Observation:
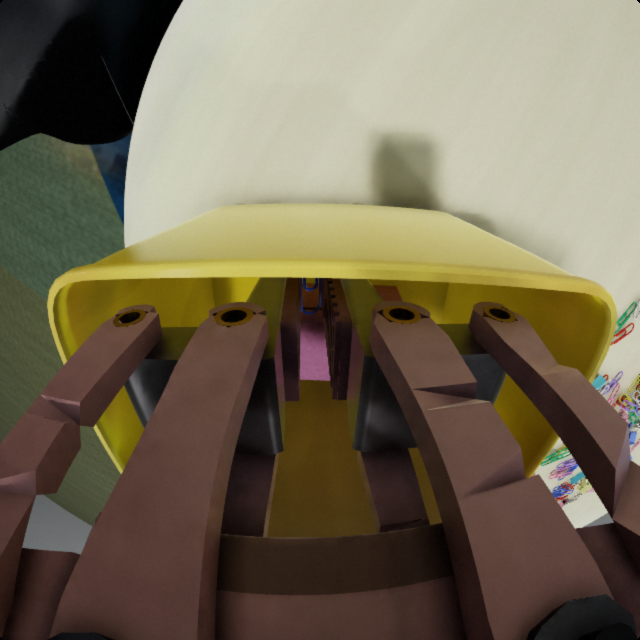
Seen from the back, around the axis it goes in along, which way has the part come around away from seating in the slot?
Counterclockwise
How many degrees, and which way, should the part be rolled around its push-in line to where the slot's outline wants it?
26° clockwise.
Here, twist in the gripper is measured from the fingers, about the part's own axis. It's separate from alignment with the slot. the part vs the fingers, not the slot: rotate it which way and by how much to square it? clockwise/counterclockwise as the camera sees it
clockwise, 21°
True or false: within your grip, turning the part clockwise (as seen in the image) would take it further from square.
False
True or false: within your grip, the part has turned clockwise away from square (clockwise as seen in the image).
False
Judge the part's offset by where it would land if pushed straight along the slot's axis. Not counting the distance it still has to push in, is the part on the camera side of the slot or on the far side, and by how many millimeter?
On the camera side, 7 mm.
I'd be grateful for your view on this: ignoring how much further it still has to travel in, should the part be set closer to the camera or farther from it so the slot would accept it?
farther
